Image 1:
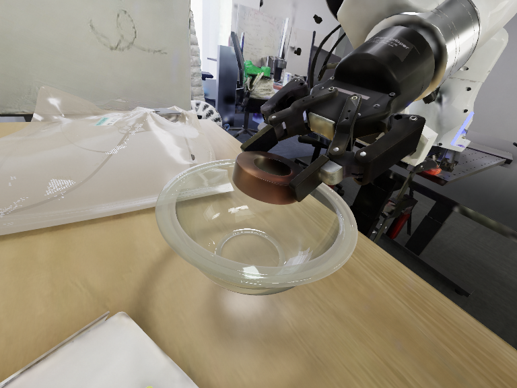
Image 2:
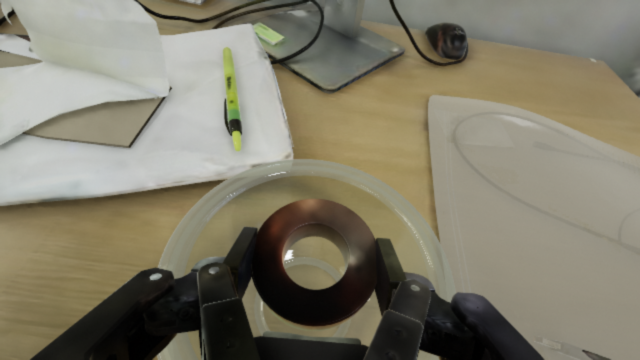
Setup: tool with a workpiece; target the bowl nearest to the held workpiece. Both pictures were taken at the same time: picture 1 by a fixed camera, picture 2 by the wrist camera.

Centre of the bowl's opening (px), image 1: (260, 198)
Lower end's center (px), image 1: (267, 184)
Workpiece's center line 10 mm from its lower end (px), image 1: (270, 174)
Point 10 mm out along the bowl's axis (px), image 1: (261, 189)
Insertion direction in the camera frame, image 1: [-0.14, 0.83, 0.53]
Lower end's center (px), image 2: (314, 265)
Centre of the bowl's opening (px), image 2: (311, 264)
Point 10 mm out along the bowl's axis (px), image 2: (313, 257)
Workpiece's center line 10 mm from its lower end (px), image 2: (315, 260)
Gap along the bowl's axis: 13.3 mm
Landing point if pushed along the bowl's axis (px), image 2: (312, 274)
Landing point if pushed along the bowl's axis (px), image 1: (264, 196)

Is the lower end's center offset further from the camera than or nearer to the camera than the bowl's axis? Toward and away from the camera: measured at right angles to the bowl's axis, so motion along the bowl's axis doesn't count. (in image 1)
Further

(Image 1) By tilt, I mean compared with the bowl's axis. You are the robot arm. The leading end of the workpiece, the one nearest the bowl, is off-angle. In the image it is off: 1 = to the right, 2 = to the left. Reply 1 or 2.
2

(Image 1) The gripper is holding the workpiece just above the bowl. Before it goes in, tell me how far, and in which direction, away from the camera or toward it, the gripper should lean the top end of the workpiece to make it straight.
2.5 degrees, toward the camera
